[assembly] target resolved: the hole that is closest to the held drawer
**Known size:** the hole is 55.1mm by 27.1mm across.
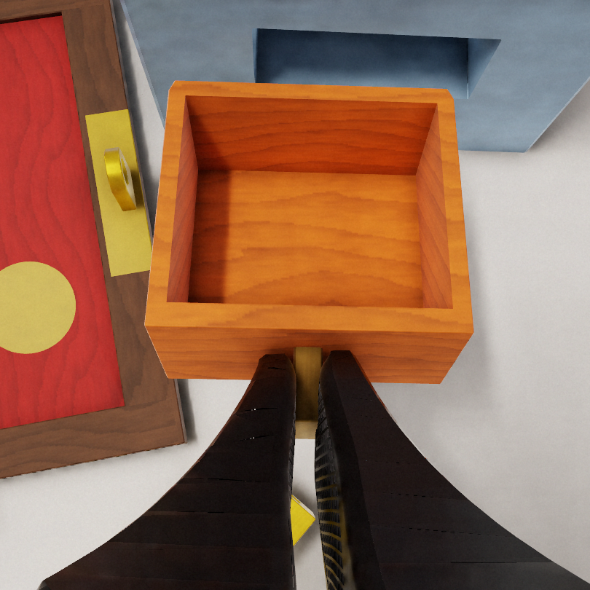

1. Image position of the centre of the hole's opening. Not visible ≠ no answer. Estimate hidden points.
(369, 66)

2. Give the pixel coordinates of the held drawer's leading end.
(309, 125)

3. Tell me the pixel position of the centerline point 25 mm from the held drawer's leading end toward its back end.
(308, 231)

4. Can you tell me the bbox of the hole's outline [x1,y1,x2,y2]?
[251, 28, 502, 99]

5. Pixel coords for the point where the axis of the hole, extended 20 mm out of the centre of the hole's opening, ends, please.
(368, 146)

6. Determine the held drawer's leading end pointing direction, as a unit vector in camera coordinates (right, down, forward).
[0.01, -0.93, 0.37]

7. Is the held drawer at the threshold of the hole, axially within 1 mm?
no

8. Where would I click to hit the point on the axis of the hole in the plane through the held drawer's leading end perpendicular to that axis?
(368, 165)

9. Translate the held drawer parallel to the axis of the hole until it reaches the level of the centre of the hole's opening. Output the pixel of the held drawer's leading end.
(311, 15)

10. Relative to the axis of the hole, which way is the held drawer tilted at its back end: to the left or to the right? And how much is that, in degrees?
right, 1°

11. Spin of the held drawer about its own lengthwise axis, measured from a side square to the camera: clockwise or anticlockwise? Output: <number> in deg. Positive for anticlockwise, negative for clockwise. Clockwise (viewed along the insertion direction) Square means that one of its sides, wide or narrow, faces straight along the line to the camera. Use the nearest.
-2

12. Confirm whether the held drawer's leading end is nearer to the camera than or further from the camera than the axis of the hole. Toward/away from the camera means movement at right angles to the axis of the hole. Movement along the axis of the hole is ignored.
nearer

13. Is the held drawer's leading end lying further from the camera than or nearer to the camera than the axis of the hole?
nearer

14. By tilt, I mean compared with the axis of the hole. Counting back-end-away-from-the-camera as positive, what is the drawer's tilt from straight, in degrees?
-14 degrees

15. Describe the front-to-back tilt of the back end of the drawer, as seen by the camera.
Leaning toward the camera
